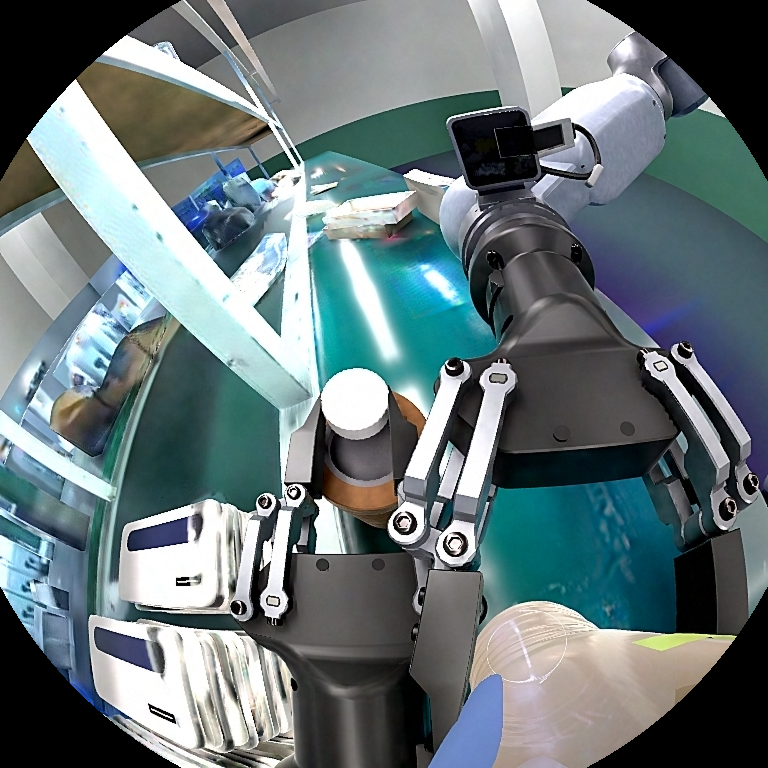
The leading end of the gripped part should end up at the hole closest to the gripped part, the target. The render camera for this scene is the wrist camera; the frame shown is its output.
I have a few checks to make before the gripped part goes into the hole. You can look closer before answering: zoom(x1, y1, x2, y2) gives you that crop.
zoom(230, 340, 450, 560)
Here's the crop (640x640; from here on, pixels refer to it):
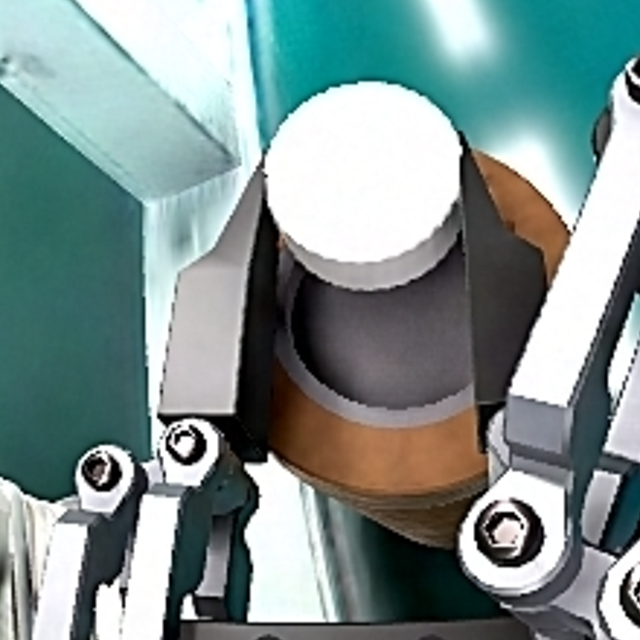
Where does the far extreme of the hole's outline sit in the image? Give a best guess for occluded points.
x=385, y=200
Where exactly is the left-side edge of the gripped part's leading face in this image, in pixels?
x=278, y=213
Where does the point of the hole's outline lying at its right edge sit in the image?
x=509, y=285
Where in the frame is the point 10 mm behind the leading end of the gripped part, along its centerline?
x=365, y=178
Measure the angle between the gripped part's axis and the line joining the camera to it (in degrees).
25.7°
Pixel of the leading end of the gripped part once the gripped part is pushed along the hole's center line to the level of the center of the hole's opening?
x=372, y=211
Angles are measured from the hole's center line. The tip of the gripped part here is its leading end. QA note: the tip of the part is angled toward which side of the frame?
Right
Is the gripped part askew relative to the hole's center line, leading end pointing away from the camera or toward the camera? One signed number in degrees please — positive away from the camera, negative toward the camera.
2.9
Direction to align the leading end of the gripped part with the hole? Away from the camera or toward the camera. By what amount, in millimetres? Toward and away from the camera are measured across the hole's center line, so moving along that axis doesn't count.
toward, 19.4 mm
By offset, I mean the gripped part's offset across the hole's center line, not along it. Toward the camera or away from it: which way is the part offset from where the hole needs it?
Away
